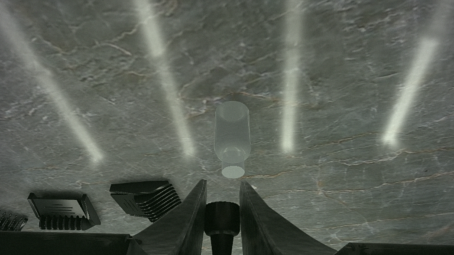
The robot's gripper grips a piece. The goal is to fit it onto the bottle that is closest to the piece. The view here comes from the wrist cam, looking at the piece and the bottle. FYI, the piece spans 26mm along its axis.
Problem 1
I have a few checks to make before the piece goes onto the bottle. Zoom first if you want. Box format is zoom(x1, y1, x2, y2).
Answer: zoom(140, 50, 340, 250)
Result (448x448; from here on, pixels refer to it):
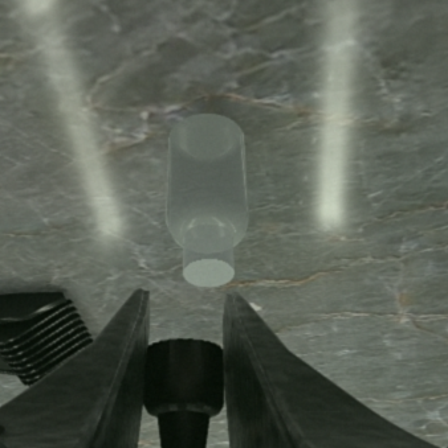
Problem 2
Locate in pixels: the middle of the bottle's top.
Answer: x=208, y=273
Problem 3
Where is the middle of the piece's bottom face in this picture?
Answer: x=184, y=349
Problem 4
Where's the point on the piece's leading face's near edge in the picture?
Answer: x=183, y=337
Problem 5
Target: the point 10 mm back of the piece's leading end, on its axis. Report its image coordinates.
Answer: x=183, y=401
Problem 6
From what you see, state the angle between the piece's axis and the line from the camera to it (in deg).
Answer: 74
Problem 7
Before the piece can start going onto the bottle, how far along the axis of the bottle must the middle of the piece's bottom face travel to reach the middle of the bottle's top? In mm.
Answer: 23.4 mm
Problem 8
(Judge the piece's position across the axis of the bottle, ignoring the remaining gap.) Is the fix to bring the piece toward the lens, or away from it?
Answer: Away from the lens, 8.4 mm.
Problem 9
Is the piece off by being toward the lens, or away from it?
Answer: Toward the lens, 8.4 mm.
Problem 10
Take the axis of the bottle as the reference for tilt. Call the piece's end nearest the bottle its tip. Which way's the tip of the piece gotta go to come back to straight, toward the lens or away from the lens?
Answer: Away
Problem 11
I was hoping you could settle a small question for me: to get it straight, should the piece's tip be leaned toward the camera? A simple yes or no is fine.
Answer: No
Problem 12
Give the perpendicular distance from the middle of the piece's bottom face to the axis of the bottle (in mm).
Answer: 9.9
